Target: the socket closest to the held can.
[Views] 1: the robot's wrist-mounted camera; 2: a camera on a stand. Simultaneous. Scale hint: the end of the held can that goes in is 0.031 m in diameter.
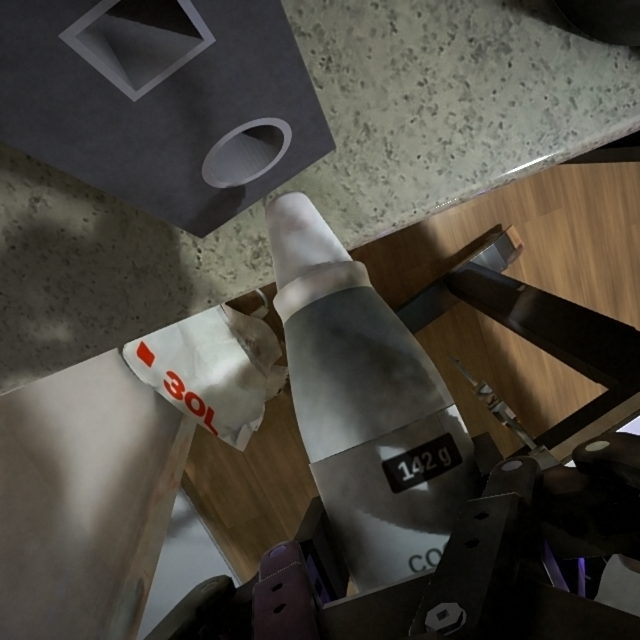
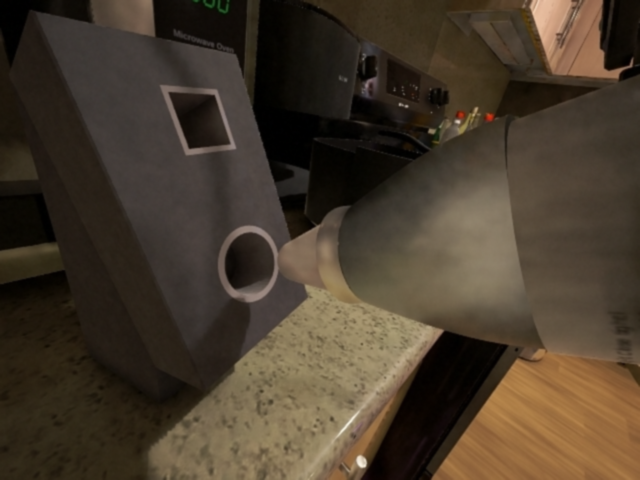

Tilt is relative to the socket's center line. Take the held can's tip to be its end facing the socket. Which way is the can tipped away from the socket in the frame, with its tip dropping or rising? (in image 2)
dropping
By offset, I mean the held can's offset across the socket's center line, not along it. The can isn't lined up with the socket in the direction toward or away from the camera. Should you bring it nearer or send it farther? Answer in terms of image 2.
Nearer
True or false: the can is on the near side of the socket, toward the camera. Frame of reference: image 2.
False
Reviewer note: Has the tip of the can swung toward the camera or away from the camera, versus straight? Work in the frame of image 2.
The tip has swung 10° away from the camera.
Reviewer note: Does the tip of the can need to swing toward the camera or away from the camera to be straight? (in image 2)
The tip needs to swing 10° toward the camera.
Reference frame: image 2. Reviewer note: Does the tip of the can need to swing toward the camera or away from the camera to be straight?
The tip needs to swing 10° toward the camera.
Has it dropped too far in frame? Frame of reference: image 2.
No
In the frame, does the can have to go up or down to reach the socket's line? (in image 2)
It has to go down in the frame.
